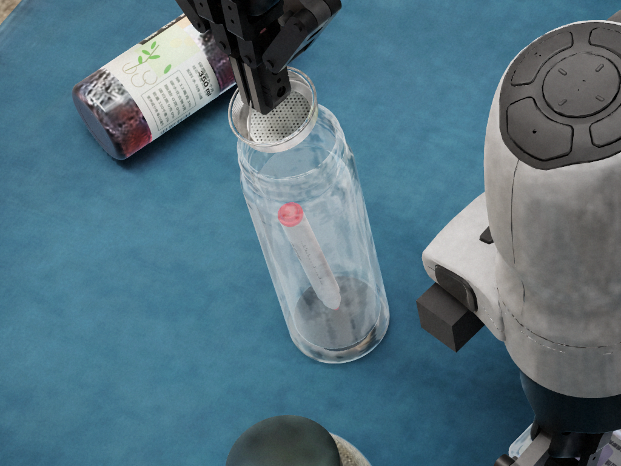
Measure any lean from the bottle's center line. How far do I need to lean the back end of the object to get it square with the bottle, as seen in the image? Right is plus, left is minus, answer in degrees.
10°

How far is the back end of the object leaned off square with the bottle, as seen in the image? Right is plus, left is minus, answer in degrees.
-10°

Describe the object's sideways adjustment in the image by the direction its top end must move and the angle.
Right, 10°

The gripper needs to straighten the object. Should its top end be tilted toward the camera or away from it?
away

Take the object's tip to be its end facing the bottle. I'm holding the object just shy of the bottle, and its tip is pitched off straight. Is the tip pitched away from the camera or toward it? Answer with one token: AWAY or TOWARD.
AWAY

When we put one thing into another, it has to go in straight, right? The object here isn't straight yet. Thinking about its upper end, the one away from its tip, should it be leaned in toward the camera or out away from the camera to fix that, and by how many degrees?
Out away from the camera, 8 degrees.

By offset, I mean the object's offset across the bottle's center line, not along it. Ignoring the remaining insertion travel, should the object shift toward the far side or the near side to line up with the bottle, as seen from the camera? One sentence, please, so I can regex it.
It should shift toward the near side.

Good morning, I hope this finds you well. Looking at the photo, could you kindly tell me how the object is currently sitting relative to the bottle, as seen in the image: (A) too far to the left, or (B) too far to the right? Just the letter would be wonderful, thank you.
A
